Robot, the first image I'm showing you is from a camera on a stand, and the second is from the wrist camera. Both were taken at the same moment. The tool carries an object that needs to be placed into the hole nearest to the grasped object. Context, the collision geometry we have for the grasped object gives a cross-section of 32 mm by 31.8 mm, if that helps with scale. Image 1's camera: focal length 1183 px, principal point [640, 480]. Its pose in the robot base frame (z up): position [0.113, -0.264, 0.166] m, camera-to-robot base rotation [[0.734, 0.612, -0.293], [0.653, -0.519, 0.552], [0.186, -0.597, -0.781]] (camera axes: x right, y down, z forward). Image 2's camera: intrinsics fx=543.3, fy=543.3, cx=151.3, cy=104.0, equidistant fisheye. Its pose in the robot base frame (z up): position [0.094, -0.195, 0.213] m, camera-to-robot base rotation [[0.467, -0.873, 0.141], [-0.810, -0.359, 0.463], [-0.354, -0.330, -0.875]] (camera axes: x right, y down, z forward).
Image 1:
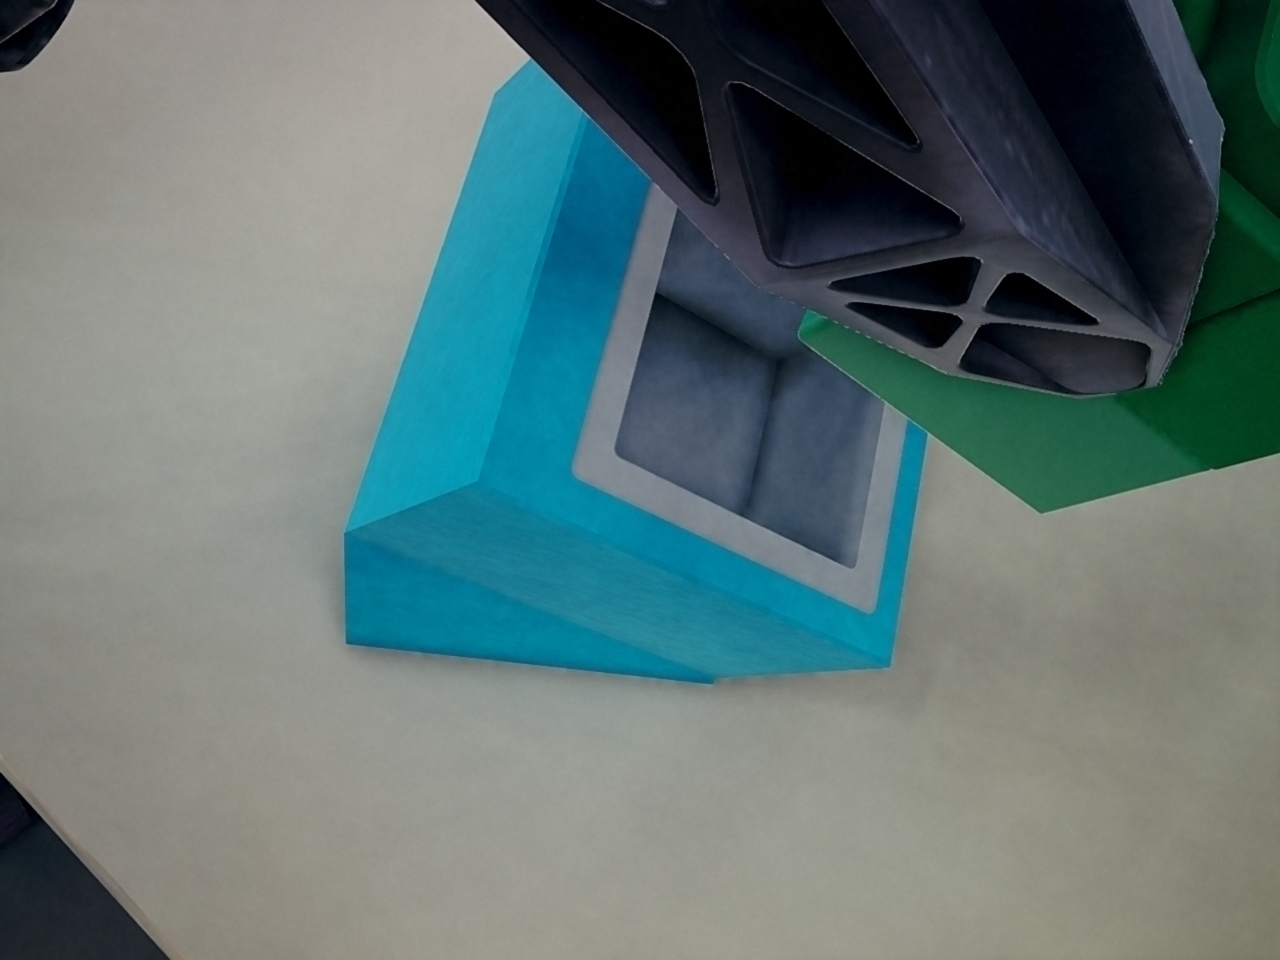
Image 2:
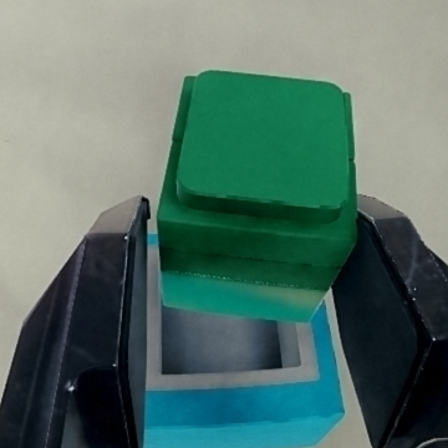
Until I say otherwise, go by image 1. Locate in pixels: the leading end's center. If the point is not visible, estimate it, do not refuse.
[969, 302]
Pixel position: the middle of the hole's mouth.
[771, 376]
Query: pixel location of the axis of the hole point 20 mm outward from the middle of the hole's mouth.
[888, 332]
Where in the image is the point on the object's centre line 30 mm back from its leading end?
[1239, 165]
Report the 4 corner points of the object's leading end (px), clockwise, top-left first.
[898, 93], [1114, 272], [1043, 518], [793, 337]
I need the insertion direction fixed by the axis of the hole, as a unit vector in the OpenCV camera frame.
[-0.55, 0.17, 0.82]
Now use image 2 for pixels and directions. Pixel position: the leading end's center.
[244, 251]
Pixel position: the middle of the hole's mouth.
[226, 310]
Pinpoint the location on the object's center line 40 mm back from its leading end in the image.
[265, 144]
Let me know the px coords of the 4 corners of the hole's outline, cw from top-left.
[158, 256], [283, 251], [302, 366], [158, 374]
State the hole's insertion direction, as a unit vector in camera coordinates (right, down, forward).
[0.05, 0.75, 0.66]
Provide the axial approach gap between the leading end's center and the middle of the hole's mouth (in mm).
33 mm
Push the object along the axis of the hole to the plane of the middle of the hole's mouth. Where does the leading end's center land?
[233, 316]
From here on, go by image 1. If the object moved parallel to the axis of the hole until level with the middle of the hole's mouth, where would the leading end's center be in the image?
[756, 382]
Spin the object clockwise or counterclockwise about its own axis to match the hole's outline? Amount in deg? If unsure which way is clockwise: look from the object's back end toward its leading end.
Counterclockwise, 11°
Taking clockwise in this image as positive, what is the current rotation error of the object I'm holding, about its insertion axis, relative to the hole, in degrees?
+11°
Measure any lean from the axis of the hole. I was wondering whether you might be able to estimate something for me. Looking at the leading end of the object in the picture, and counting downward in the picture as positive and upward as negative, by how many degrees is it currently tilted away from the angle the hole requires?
+5°
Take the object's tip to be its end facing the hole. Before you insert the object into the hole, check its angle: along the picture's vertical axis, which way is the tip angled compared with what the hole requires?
Down
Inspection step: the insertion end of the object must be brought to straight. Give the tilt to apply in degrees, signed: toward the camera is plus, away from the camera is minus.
5°
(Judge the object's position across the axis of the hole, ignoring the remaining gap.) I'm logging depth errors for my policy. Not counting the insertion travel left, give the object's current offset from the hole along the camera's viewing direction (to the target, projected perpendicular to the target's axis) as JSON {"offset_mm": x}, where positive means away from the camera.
{"offset_mm": -3}
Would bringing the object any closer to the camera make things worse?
Yes
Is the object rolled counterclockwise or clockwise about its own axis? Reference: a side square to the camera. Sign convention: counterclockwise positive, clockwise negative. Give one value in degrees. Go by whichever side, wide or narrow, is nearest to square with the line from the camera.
34
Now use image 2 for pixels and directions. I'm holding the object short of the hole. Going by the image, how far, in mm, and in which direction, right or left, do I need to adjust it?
2 mm, left
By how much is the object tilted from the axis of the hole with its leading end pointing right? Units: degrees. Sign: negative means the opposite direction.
-1
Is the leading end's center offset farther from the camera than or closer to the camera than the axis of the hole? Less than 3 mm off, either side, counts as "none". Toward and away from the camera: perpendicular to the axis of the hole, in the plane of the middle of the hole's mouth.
none
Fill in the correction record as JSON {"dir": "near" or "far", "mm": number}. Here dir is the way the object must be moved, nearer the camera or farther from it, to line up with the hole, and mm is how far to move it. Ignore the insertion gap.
{"dir": "far", "mm": 2}
